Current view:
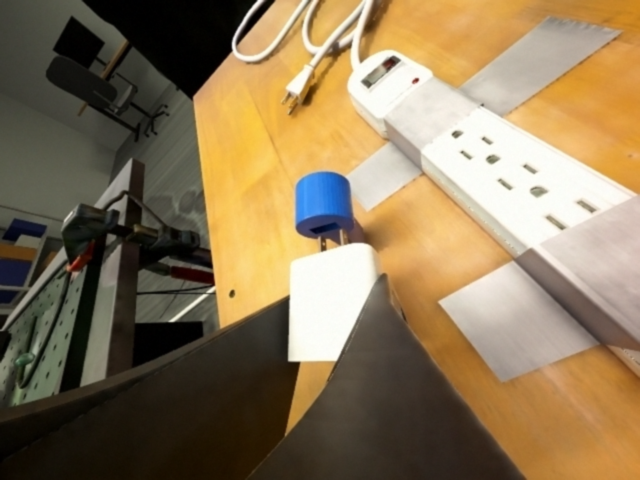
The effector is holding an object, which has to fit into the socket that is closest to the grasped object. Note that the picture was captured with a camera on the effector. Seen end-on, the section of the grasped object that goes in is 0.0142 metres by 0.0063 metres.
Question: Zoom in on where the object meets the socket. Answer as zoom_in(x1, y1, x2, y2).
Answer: zoom_in(250, 210, 400, 360)
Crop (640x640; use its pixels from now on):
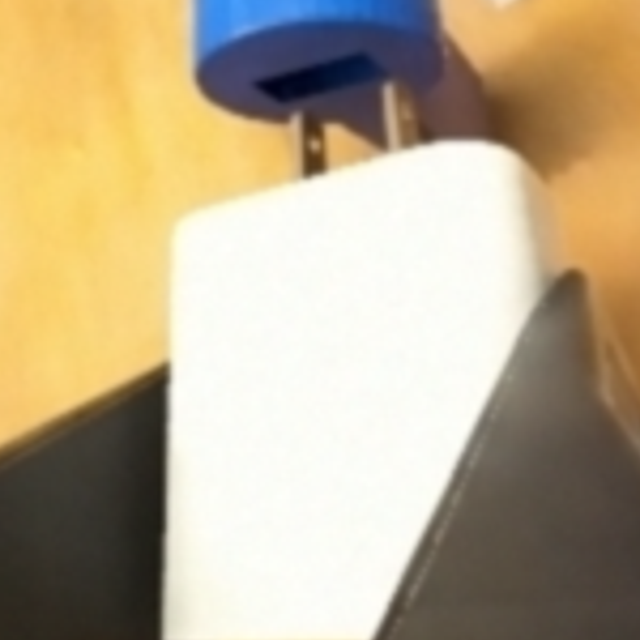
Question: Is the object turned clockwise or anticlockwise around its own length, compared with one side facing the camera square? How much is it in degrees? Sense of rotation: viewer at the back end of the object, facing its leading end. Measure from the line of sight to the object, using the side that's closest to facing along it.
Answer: anticlockwise, 25°
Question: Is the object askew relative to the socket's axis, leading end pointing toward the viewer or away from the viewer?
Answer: away
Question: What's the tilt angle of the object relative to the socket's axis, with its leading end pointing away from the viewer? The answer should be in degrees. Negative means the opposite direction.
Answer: 7
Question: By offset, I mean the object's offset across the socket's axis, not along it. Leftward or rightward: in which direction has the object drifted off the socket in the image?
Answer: Rightward
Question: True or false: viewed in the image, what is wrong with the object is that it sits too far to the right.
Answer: True
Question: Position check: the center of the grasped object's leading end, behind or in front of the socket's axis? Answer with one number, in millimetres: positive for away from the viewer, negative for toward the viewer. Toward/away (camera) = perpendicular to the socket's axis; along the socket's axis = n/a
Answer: 0
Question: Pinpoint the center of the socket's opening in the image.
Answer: (320, 79)
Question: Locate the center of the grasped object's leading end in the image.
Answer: (351, 100)
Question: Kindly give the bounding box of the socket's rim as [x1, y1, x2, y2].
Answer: [249, 51, 390, 103]
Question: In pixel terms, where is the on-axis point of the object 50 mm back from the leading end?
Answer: (388, 544)
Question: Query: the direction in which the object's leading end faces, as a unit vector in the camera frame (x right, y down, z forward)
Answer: [-0.04, -0.88, 0.48]
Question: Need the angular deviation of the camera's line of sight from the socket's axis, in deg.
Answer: 65°
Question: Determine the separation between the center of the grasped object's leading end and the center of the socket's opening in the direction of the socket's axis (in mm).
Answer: 3 mm
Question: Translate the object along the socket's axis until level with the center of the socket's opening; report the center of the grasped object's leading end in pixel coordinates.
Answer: (349, 76)
